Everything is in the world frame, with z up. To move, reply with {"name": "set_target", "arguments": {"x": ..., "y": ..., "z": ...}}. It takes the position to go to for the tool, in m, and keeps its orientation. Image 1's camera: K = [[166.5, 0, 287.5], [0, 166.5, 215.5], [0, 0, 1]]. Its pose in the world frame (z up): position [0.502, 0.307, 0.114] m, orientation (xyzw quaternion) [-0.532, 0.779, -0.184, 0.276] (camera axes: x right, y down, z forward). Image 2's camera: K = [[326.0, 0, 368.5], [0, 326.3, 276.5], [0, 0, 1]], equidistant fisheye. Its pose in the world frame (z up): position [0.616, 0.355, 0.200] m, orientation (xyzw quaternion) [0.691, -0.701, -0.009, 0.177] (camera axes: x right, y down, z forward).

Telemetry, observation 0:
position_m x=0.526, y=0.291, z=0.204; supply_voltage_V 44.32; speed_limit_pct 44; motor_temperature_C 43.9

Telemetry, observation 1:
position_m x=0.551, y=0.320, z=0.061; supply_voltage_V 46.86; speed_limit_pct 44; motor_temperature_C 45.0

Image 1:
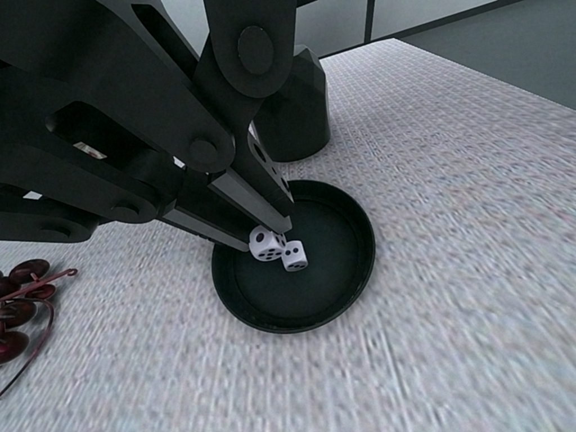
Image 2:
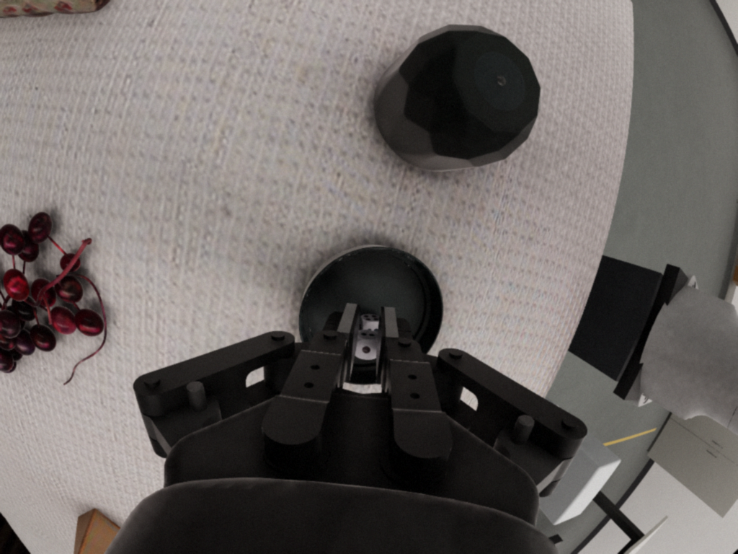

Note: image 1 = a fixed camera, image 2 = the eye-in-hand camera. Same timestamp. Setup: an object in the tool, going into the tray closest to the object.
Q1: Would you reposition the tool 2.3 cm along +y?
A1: {"name": "set_target", "arguments": {"x": 0.551, "y": 0.343, "z": 0.061}}

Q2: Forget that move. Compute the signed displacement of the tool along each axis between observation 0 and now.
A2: x=0.025, y=0.029, z=-0.143

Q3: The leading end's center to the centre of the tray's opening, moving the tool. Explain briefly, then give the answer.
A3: Now at x=0.551, y=0.320, z=0.061
Move by x=0.007, y=-0.006, z=-0.006
x: 0.551 + 0.007 = 0.558
y: 0.320 - 0.006 = 0.314
z: 0.061 - 0.006 = 0.055
So: {"name": "set_target", "arguments": {"x": 0.558, "y": 0.314, "z": 0.055}}
